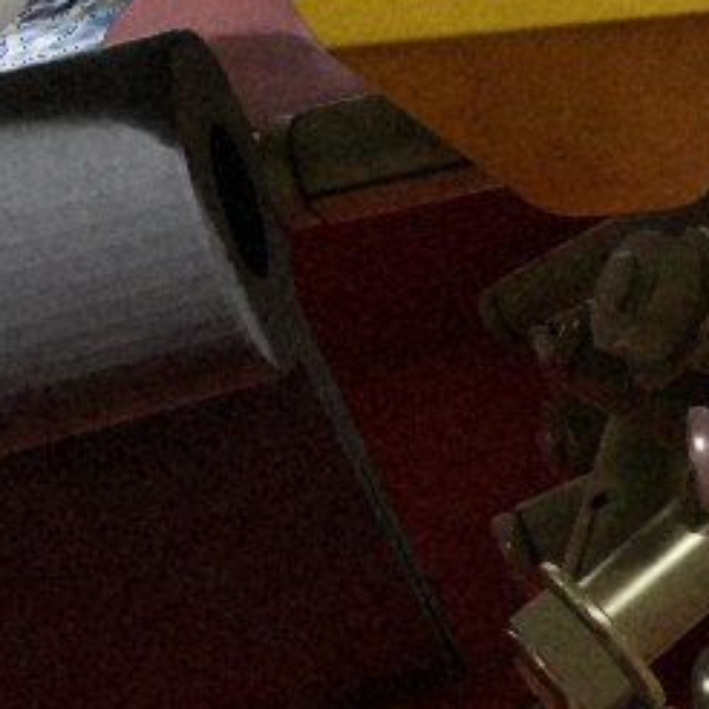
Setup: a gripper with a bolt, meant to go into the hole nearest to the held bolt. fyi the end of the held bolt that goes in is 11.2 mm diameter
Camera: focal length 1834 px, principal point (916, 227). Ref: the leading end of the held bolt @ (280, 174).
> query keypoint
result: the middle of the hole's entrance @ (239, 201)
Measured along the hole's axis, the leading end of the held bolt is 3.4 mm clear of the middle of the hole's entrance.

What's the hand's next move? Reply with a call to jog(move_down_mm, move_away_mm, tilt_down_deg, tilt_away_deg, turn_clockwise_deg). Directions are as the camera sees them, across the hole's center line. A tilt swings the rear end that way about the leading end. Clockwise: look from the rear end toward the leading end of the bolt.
jog(1.4, -4.1, -2, 11, 0)
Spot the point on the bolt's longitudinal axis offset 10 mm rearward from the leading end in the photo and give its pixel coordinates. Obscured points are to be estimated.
(382, 151)
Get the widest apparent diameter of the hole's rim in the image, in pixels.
164
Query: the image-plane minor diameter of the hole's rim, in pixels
35
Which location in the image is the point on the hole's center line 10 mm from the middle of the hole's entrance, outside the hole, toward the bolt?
(348, 172)
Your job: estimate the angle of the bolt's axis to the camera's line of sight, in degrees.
68
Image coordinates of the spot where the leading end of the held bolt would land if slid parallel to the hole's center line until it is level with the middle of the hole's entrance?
(244, 184)
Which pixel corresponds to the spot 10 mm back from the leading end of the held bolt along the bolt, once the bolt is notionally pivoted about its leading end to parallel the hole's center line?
(386, 147)
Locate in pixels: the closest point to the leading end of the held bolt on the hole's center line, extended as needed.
(277, 191)
